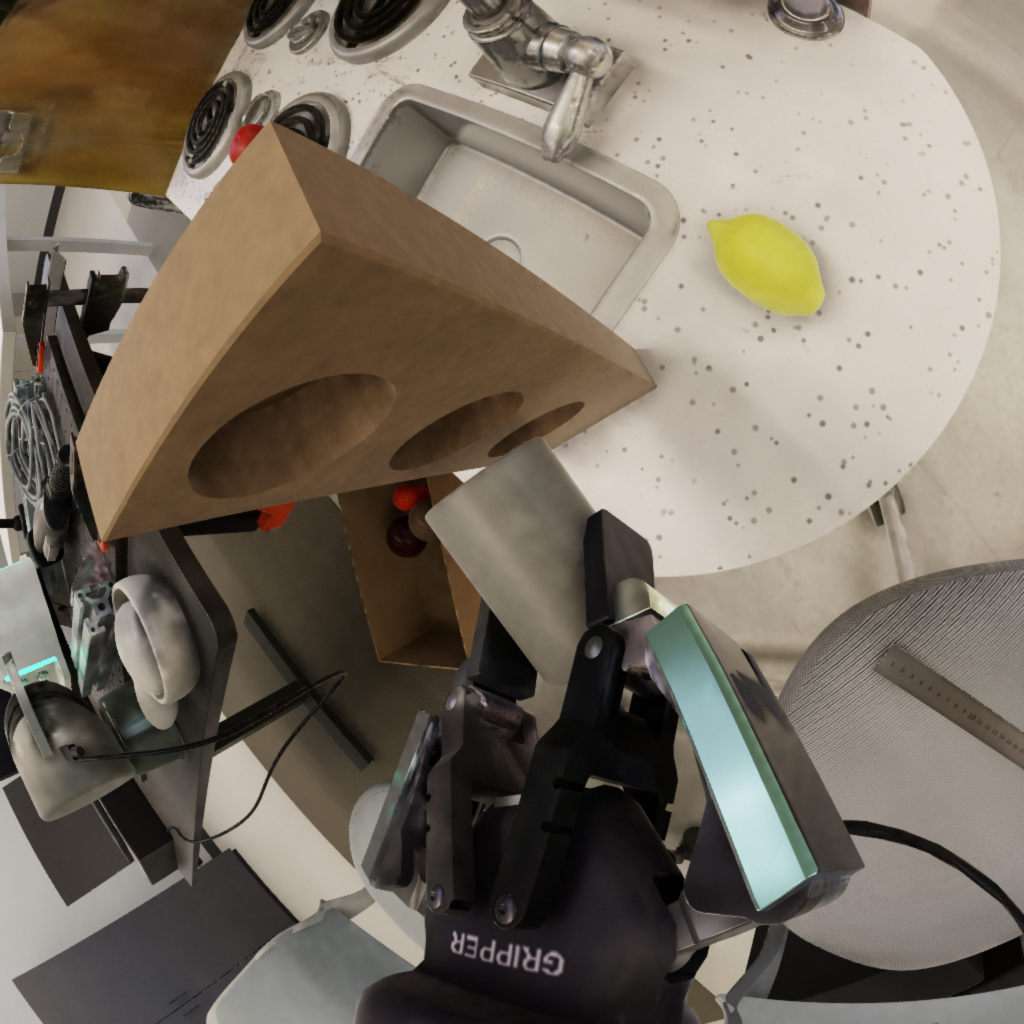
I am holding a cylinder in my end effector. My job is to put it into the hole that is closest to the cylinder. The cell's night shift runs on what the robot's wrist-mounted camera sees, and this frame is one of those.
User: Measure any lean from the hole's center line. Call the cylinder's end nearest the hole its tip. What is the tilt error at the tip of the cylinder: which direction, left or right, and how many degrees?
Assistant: Left, 8°
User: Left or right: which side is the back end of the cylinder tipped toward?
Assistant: Right
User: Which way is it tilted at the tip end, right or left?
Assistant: left
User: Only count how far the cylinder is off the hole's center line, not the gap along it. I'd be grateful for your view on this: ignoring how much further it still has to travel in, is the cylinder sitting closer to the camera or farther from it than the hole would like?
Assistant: farther
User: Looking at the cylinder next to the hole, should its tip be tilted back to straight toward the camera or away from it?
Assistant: Its tip should be tilted back away from the camera.
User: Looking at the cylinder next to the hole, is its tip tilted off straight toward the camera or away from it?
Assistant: Its tip is tilted off toward the camera.
